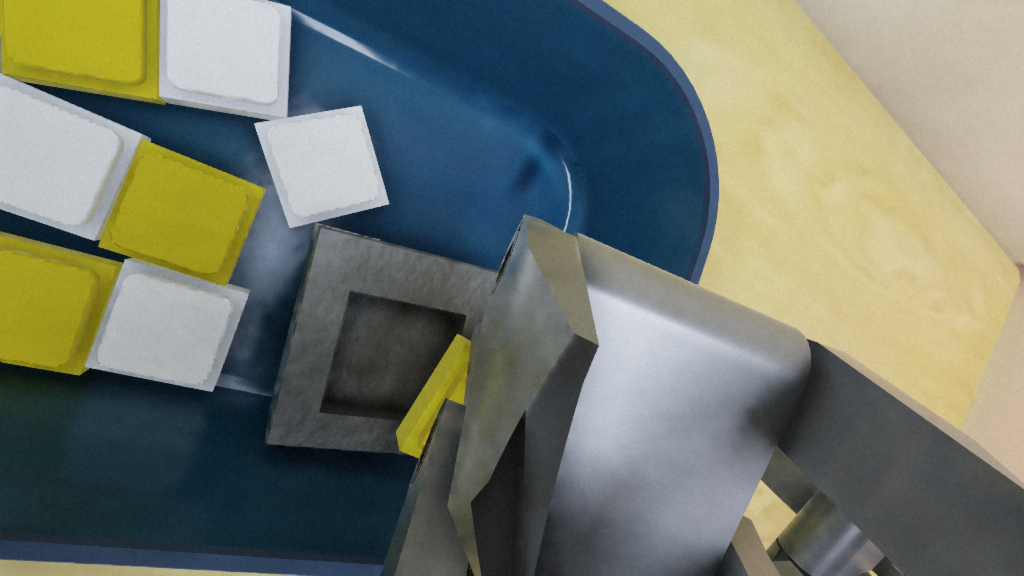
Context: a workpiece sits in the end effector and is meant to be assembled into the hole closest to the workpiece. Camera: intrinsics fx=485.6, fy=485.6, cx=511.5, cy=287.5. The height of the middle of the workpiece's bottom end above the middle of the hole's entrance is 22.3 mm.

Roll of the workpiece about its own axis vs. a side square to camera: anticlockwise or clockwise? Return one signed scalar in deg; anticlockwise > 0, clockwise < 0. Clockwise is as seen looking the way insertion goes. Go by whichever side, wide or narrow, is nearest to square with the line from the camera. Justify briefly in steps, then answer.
Across its leading end, its midline runs from (444, 452) to (503, 358)
Square to the camera, that would run from (423, 435) to (521, 376)
So it's rolled about 31° anticlockwise
So: +31
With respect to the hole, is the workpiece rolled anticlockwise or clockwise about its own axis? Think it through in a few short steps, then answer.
Across its leading end, its midline runs from (444, 452) to (503, 358)
Matched to the hole, that would run from (458, 456) to (489, 353)
So it's rolled about 16° clockwise
So: Clockwise
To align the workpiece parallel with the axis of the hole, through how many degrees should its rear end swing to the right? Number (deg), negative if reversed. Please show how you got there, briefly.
Leading end at (473, 405)
10 mm back along its center line: (483, 422)
If it were straight, that would be at (486, 419)
The difference has a component of 3.3 px to the left
At about 3.67 px/mm, that's 3.3 / 3.67 = 0.9 mm
Its rear end leans asin(0.9 / 10) = 5° that way, so its leading end points to the right
So: +5
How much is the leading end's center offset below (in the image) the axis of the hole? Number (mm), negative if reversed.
+8.5
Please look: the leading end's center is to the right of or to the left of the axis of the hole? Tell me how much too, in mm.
16.8 mm right
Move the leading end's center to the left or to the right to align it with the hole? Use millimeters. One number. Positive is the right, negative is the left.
-16.8
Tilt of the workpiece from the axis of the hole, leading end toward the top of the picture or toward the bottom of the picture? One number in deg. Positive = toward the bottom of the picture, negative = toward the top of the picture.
-4
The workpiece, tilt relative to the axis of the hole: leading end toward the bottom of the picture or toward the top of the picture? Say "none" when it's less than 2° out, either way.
Up
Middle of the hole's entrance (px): (396, 361)
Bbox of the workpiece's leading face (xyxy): [395, 333, 546, 471]
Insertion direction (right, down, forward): [-0.40, -0.14, 0.90]
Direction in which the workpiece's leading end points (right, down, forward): [-0.32, -0.22, 0.92]
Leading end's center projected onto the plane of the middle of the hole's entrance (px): (450, 380)
